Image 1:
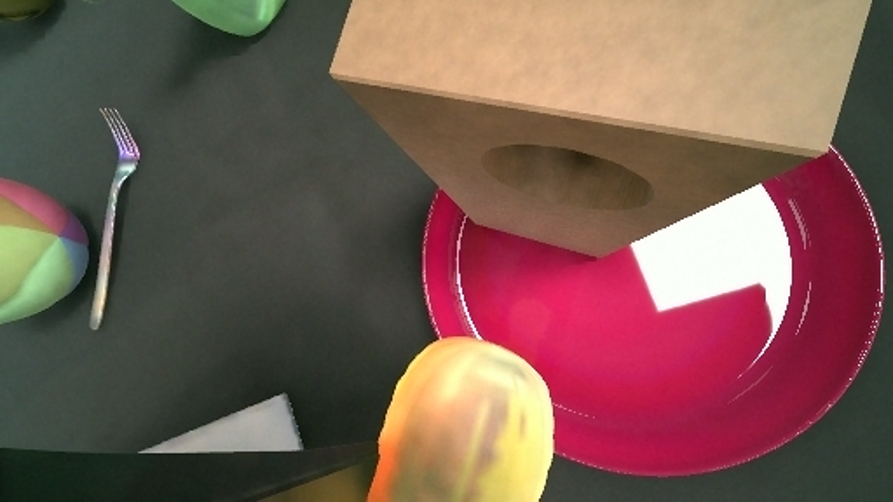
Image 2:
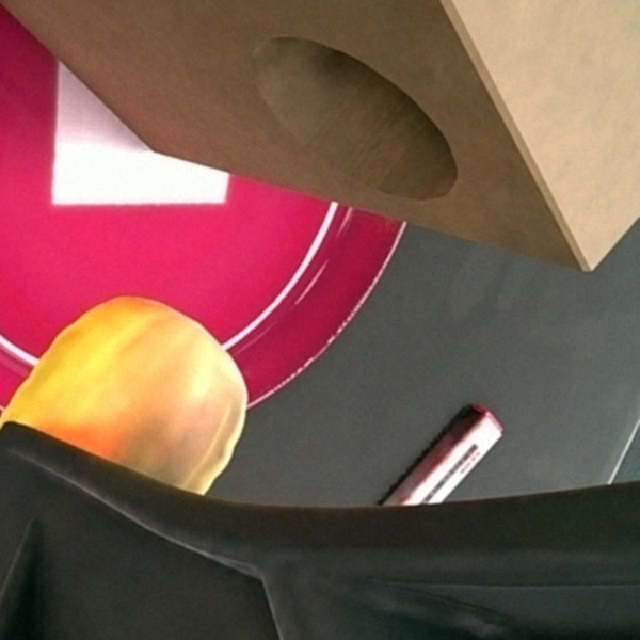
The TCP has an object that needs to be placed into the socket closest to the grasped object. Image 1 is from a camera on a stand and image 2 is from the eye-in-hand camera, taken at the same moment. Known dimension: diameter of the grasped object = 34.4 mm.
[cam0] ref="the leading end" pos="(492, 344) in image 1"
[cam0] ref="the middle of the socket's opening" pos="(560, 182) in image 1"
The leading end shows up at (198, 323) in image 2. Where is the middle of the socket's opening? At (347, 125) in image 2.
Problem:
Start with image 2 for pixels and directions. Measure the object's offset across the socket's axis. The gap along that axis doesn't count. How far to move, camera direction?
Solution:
5.7 mm away from the camera.

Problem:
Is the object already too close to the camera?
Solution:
Yes

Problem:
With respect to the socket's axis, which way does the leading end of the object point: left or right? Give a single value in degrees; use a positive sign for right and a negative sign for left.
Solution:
0

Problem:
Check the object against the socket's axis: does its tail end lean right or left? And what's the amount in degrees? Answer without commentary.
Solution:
0°

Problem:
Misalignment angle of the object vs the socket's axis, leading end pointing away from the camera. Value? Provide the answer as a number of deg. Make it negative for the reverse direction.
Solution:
0

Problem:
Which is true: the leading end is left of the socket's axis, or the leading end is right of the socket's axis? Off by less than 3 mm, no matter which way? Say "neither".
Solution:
neither
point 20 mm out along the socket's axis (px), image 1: (533, 267)
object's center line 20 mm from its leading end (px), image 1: (464, 435)
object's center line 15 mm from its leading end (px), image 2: (140, 398)
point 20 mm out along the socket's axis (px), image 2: (266, 231)
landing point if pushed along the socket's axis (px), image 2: (359, 113)
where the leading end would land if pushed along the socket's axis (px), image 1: (546, 172)
